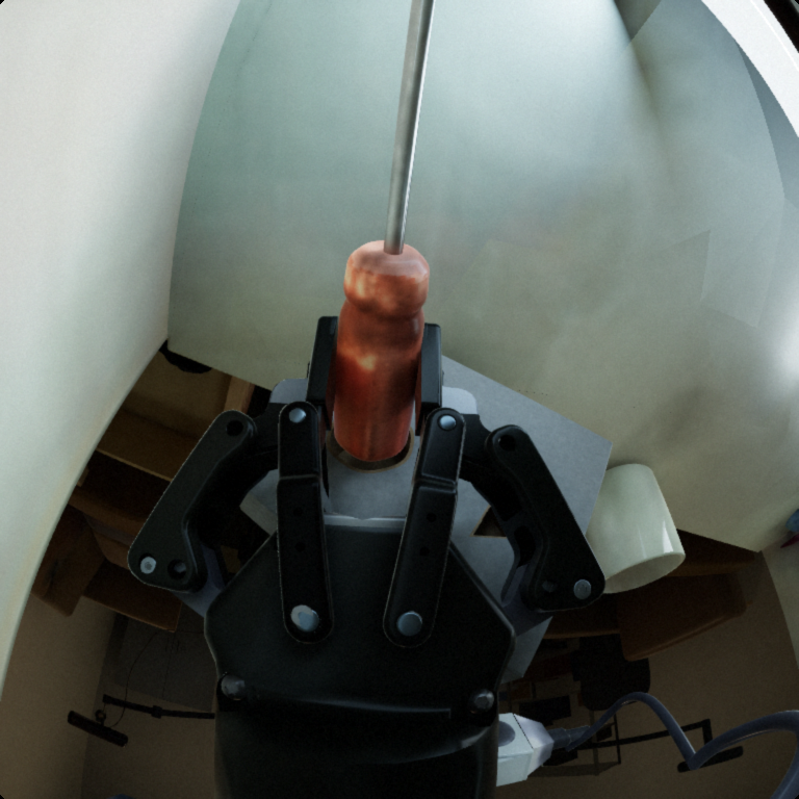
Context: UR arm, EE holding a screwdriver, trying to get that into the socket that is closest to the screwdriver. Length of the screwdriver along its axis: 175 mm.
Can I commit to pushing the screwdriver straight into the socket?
Yes. It's lined up and straight, so guide it straight in.
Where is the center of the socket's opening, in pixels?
(370, 437)
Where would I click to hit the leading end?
(371, 436)
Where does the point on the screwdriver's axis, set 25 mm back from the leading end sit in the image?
(375, 396)
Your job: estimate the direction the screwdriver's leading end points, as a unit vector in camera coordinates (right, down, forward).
[-0.11, 0.70, 0.70]
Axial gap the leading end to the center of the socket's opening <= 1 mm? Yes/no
yes
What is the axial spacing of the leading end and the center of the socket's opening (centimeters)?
0.06
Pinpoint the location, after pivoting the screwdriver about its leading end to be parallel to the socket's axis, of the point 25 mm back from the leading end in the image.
(374, 395)
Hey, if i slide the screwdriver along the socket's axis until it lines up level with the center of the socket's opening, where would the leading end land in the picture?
(371, 436)
